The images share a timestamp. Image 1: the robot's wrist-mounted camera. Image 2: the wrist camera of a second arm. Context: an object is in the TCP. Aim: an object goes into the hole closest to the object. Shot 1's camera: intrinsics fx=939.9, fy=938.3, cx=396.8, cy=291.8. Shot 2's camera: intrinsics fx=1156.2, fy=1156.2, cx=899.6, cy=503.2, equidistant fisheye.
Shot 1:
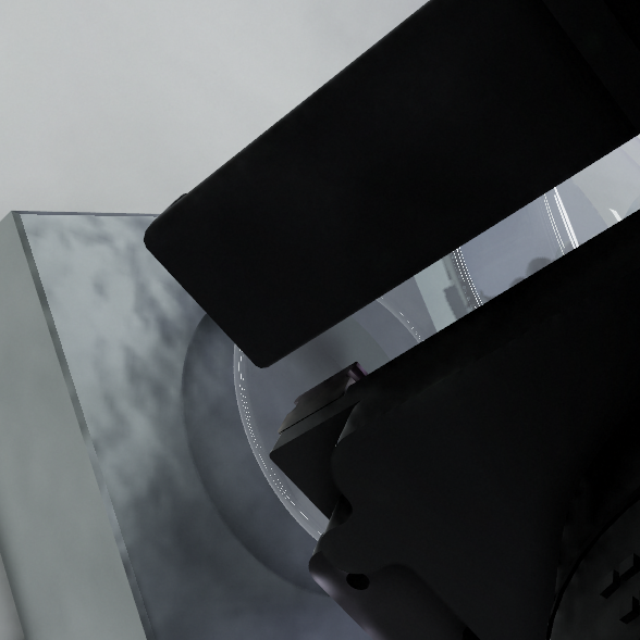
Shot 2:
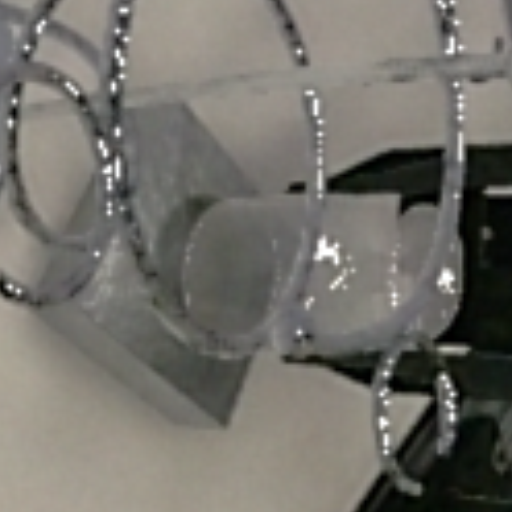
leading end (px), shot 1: (362, 411)
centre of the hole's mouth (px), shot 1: (319, 430)
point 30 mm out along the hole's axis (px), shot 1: (417, 379)
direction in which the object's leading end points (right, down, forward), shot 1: [-0.72, 0.44, 0.54]
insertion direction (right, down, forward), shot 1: [-0.71, 0.43, 0.56]
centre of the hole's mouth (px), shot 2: (202, 271)
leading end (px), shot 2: (232, 272)
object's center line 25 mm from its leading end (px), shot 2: (271, 272)
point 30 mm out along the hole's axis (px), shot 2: (248, 271)
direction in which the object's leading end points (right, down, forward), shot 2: [-0.98, -0.09, 0.16]
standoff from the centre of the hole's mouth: 16.4 mm
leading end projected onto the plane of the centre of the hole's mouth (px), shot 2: (207, 273)
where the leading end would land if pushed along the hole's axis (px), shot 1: (311, 438)
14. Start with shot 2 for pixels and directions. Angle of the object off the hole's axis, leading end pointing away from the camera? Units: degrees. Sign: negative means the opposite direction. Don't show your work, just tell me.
1.1
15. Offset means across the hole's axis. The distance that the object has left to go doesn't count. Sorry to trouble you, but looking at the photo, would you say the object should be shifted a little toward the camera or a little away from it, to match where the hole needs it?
toward
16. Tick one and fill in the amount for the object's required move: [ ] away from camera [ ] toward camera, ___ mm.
Toward camera, 3.7 mm
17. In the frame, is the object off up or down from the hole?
down
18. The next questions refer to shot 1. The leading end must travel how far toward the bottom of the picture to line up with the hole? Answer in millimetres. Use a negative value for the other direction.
-0.7
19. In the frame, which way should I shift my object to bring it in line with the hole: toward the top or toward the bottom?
top
